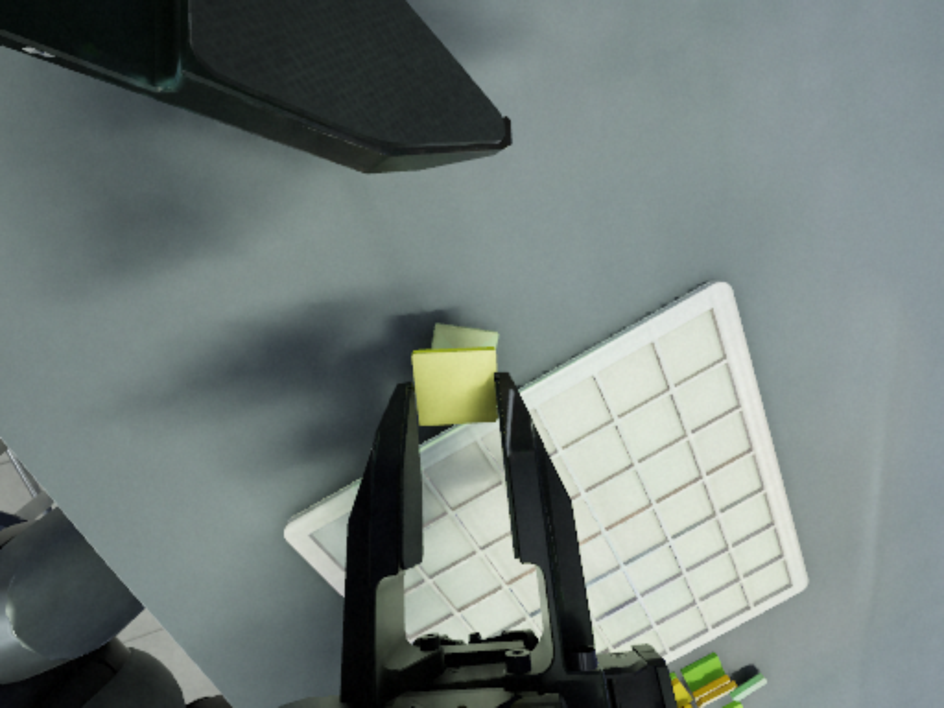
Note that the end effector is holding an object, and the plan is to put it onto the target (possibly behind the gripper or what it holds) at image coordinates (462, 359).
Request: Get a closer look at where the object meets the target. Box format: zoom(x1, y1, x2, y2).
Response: zoom(360, 280, 550, 470)
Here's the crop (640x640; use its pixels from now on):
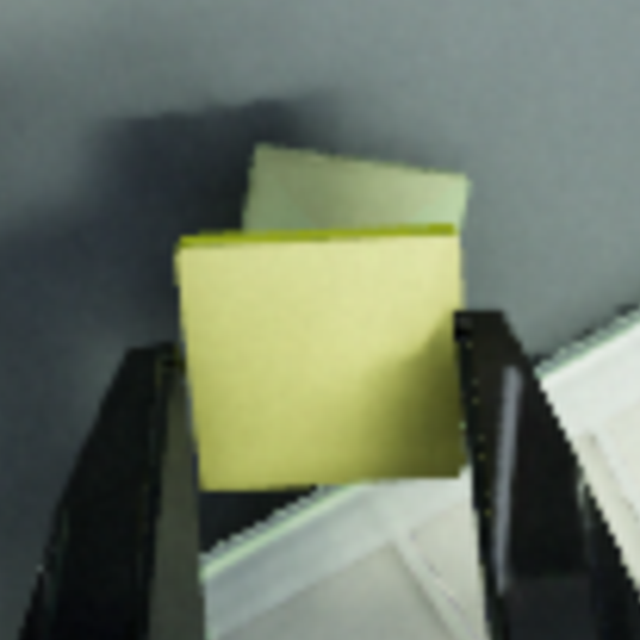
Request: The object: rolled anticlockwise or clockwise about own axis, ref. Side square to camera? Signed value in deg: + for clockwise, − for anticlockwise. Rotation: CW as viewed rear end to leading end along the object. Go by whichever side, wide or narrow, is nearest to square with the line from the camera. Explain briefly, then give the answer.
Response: Across its leading end, its midline runs from (192, 359) to (460, 347)
Square to the camera, that would run from (191, 349) to (459, 357)
So it's rolled about 5° anticlockwise
=> -5
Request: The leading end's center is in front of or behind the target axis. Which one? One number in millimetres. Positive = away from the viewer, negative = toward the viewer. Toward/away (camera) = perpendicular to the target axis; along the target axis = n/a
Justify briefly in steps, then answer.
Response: Leading end at (326, 353), target at (347, 267)
Gap along the axis ≈ 32.5 mm
Pushed straight on, it lands at (295, 249)
Its miss has a component of 33.5 px toward the viewer
Scale that way ≈ 7.59 px/mm
Offset = 33.5 / 7.59 = 4.4 mm
=> -4.4
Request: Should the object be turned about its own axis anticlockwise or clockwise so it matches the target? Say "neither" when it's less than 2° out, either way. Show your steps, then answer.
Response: Across its leading end, its midline runs from (192, 359) to (460, 347)
Matched to the target, that would run from (192, 333) to (457, 373)
So it's rolled about 13° anticlockwise
=> clockwise
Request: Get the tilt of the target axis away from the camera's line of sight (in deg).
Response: 21
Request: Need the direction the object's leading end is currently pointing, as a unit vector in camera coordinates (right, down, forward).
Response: [-0.02, -0.38, 0.92]
